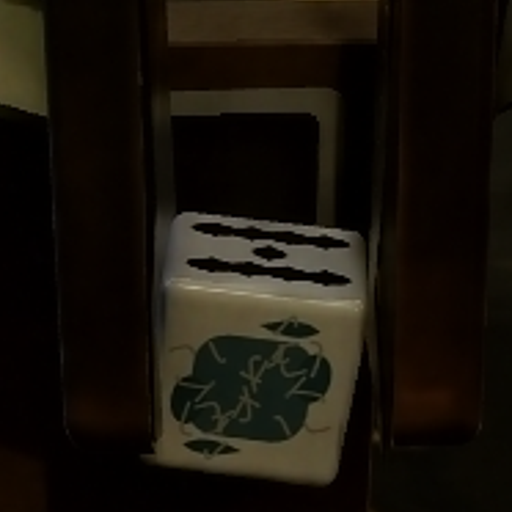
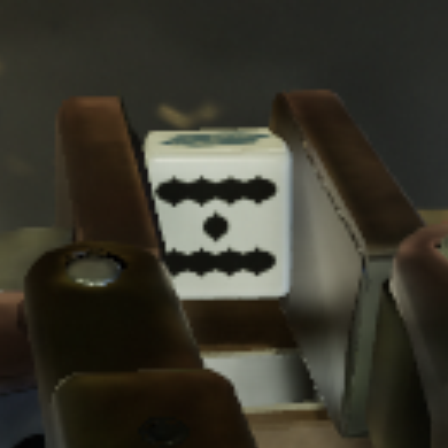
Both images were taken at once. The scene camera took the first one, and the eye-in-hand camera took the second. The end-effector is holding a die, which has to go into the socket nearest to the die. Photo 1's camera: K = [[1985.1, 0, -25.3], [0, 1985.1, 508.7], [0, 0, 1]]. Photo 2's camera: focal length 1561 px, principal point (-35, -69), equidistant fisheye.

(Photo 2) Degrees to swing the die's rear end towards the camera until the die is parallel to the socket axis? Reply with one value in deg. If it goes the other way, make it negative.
0

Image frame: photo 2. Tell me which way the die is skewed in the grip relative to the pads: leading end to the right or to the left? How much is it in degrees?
Right, 1 degree

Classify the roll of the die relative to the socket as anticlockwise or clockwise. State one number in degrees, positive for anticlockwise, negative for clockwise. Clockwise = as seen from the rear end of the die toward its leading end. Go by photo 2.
-8

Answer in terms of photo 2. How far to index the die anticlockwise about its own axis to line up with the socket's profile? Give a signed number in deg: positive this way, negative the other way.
8

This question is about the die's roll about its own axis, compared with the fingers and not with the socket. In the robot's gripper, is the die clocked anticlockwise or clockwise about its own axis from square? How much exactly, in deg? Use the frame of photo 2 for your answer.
Clockwise, 10 degrees

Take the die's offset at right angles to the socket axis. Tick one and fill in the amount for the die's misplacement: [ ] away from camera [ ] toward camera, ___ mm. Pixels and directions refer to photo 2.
Away from camera, 3.5 mm

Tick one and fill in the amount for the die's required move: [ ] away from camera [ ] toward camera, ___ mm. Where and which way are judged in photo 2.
Toward camera, 3.5 mm

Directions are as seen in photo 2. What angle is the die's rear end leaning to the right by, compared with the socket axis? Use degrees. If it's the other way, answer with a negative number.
0
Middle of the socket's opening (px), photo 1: (212, 216)
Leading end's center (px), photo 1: (254, 308)
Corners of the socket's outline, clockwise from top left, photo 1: (107, 113), (320, 112), (314, 315), (111, 313)
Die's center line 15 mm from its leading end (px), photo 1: (252, 386)
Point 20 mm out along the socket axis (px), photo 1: (202, 309)
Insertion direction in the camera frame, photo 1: [0.14, -0.49, 0.86]
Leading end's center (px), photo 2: (214, 282)
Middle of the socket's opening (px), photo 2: (255, 379)
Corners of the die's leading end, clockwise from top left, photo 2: (145, 266), (283, 264), (291, 300), (139, 302)
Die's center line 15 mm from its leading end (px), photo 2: (214, 146)
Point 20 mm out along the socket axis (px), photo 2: (257, 196)
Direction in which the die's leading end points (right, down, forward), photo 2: [0.03, 1.00, 0.01]
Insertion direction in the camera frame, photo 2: [0.02, 1.00, 0.01]
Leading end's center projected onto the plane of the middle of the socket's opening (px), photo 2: (213, 370)
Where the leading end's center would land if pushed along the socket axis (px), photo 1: (257, 262)
